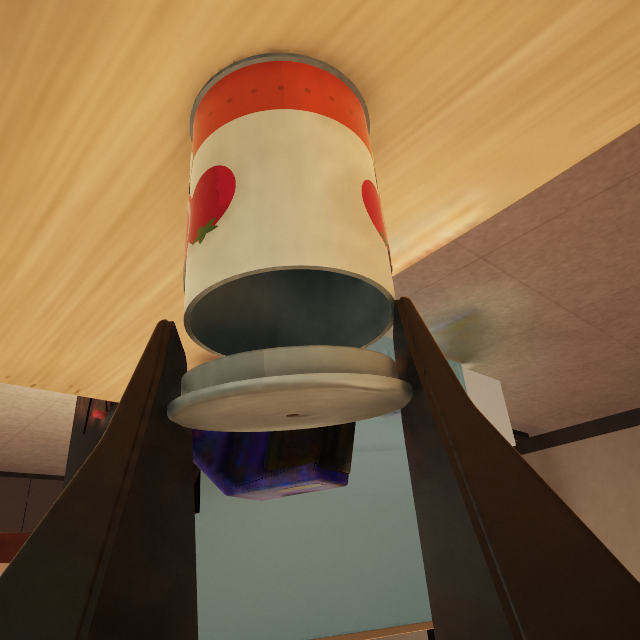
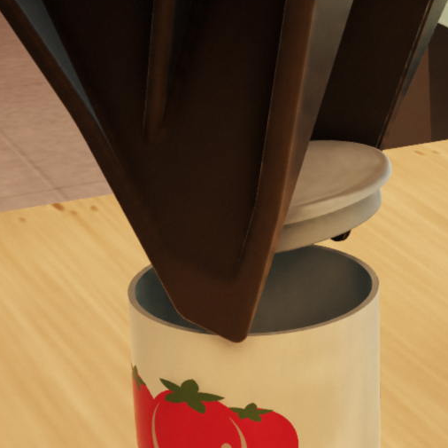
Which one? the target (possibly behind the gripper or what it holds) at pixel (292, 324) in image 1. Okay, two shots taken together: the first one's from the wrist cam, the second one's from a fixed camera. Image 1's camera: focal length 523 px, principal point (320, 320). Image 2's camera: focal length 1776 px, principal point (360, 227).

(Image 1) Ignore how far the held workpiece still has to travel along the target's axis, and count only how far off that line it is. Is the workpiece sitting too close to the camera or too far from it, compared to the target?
Too close

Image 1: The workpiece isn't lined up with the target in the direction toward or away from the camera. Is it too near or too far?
Too near

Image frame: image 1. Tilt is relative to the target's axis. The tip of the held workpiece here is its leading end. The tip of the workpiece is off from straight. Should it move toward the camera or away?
away

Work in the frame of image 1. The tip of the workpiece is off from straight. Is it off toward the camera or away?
toward

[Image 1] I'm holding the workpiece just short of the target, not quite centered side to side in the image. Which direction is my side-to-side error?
Leftward.

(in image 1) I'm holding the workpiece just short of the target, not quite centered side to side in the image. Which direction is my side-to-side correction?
Rightward.

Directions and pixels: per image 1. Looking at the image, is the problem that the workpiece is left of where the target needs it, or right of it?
It's left of it.
